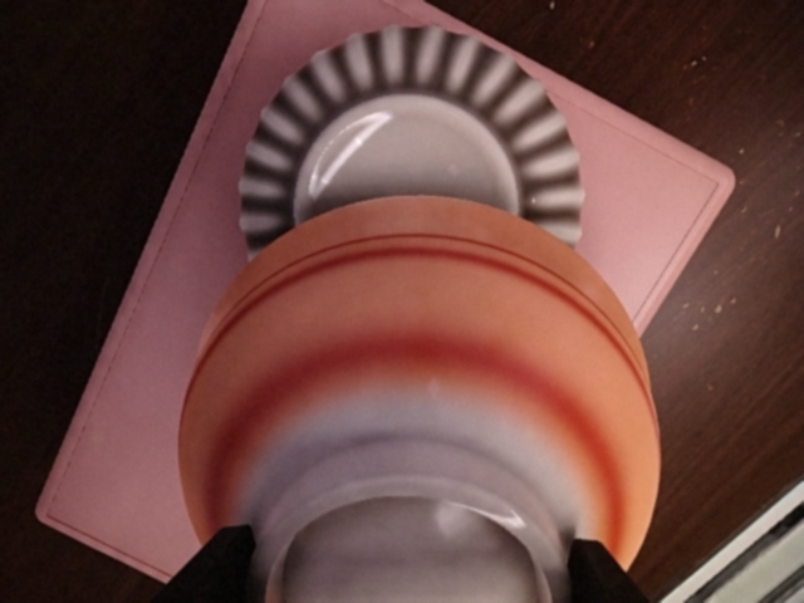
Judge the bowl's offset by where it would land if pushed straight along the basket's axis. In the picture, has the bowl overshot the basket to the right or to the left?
It has overshot to the right.
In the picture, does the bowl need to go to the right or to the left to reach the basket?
It needs to go to the left.
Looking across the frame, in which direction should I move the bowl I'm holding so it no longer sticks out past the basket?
To the left.
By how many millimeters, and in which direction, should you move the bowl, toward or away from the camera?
17.6 mm away from the camera
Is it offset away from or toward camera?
Toward
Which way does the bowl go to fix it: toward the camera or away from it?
Away from the camera, 17.6 mm.
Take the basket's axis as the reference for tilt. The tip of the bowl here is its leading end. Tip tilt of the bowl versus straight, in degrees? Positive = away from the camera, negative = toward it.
-8°
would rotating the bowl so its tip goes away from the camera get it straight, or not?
yes
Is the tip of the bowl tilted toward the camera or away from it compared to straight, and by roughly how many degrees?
Toward the camera, 8°
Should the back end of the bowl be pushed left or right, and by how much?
Left, 2°
